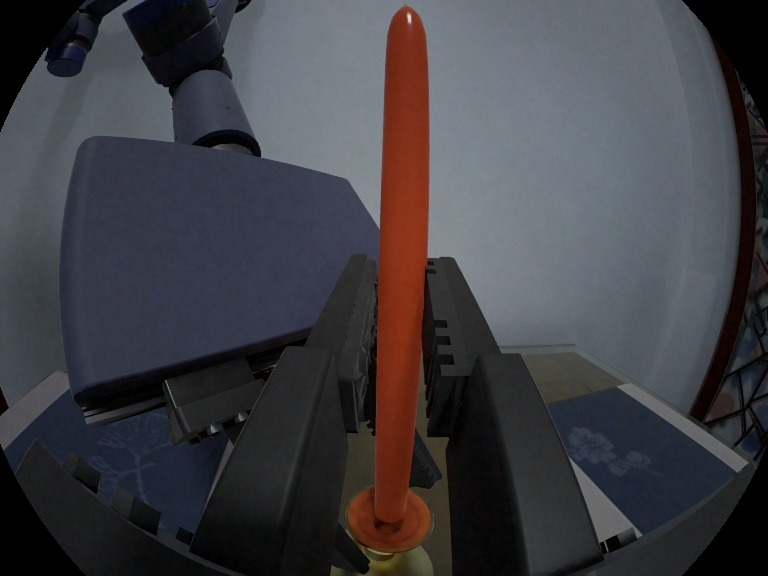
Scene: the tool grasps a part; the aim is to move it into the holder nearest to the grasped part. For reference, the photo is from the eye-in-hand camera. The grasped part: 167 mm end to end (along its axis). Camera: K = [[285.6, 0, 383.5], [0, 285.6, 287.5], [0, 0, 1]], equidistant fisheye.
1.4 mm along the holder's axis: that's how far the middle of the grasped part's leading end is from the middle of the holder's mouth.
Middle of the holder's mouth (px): (389, 514)
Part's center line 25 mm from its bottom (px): (392, 473)
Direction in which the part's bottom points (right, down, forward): [-0.02, 0.98, 0.21]

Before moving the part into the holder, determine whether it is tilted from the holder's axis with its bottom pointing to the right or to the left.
Right

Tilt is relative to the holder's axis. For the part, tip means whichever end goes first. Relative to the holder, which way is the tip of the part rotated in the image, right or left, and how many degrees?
Right, 5 degrees
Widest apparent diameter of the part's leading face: 30 px
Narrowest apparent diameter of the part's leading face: 23 px
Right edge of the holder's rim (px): (429, 522)
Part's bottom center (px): (389, 511)
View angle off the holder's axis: 33°
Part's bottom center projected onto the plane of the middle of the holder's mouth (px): (389, 513)

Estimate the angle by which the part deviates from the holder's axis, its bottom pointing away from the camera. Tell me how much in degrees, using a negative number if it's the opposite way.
1
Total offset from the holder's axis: 0.6 mm
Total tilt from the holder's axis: 5°
